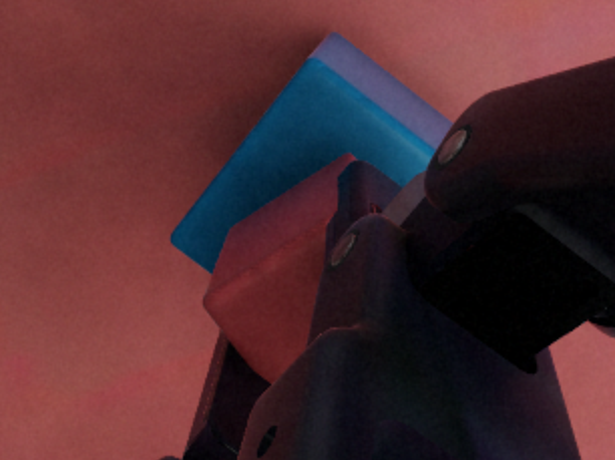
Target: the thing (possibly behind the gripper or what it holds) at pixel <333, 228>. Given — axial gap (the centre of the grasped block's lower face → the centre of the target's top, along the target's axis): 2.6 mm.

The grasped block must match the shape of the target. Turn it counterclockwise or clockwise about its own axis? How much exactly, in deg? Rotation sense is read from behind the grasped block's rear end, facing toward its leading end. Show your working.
Across its leading end, its midline runs from (269, 284) to (391, 207)
Matched to the target, that would run from (285, 300) to (375, 190)
So it's rolled about 18° clockwise
So: counterclockwise, 18 deg
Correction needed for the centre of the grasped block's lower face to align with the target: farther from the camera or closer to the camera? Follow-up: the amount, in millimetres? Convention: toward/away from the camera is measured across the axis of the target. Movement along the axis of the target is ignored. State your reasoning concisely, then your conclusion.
Leading end at (329, 246), target at (333, 228)
Gap along the axis ≈ 2.6 mm
Pushed straight on, it lands at (331, 241)
Its miss has a component of 13.2 px farther from the camera
Scale that way ≈ 4.68 px/mm
Offset = 13.2 / 4.68 = 2.8 mm
So: closer, 2.8 mm
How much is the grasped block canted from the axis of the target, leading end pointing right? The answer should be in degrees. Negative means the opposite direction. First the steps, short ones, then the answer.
Leading end at (329, 246)
10 mm back along its center line: (329, 269)
If it were straight, that would be at (324, 269)
The difference has a component of 4.5 px right
At about 5.46 px/mm, that's 4.5 / 5.46 = 0.8 mm
Its rear end leans asin(0.8 / 10) = 5° that way, so its leading end points left
So: -5
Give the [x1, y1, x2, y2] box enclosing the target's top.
[164, 55, 510, 386]
